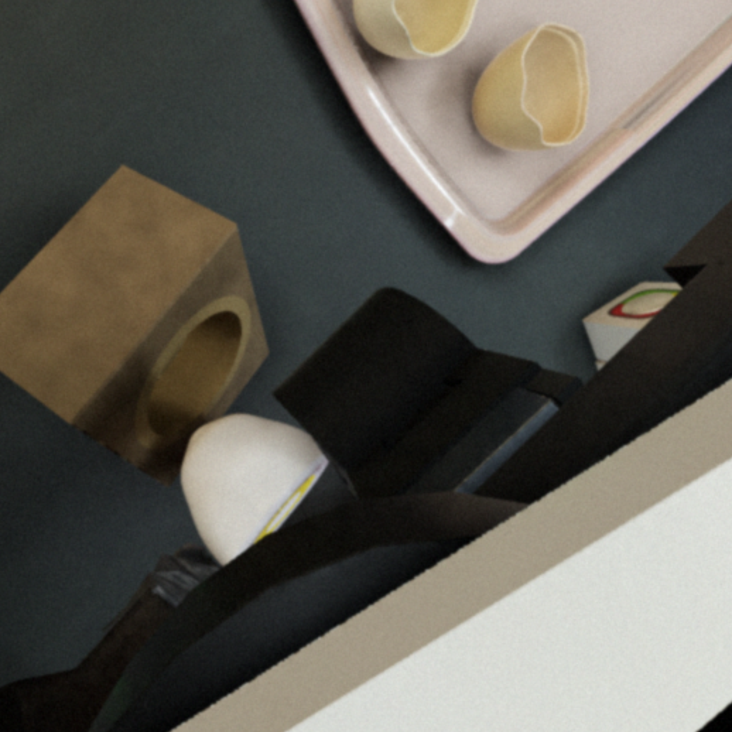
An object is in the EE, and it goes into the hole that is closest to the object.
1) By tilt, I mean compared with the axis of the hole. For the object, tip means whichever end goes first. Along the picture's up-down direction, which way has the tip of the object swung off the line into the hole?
Upward
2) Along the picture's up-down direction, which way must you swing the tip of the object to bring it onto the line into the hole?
Downward
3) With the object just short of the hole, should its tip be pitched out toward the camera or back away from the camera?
Back away from the camera
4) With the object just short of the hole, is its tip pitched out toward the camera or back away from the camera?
Out toward the camera
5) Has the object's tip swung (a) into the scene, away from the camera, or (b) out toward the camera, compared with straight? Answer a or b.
b
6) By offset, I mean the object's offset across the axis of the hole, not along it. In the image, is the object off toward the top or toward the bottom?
Bottom
